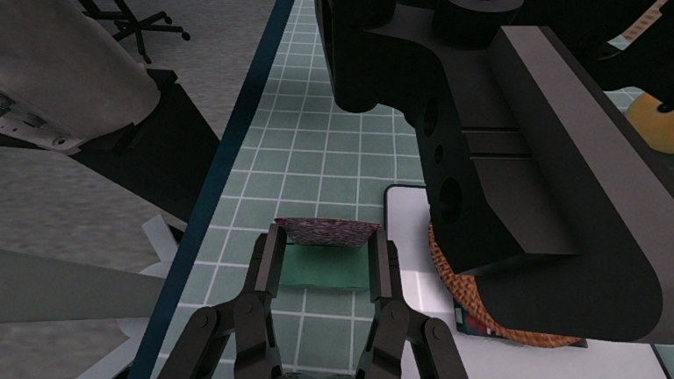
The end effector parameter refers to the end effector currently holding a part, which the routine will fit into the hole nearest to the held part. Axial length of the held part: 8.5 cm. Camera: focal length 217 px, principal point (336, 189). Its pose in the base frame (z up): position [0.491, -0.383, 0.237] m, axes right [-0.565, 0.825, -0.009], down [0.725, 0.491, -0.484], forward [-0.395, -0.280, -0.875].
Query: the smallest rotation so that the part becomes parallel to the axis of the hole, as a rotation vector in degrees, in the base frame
[6, -3, 0]
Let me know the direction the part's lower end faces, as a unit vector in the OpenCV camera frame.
[-0.04, 0.39, 0.92]
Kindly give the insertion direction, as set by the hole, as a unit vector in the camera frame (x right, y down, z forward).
[0.01, 0.48, 0.88]
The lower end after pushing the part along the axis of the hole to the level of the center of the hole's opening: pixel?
(328, 247)
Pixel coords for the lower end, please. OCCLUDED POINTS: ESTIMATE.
(327, 245)
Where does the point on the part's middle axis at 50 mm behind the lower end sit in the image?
(327, 234)
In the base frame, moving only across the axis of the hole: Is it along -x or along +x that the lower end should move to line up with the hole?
+x
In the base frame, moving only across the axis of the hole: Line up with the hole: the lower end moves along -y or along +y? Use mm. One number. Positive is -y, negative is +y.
11.4
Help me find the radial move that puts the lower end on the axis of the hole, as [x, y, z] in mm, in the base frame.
[4.3, -11.4, 0.0]
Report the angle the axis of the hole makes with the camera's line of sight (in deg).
16°
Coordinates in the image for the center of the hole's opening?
(314, 244)
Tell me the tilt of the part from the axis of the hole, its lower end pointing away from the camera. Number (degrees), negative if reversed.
6
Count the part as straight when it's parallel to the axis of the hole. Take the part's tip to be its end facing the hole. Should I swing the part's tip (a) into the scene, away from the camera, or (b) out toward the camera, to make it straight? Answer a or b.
b
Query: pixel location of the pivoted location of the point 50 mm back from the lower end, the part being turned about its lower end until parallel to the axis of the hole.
(324, 226)
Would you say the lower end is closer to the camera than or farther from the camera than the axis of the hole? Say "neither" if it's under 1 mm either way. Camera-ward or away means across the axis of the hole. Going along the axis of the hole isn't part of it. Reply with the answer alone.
Closer
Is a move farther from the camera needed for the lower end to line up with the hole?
Yes
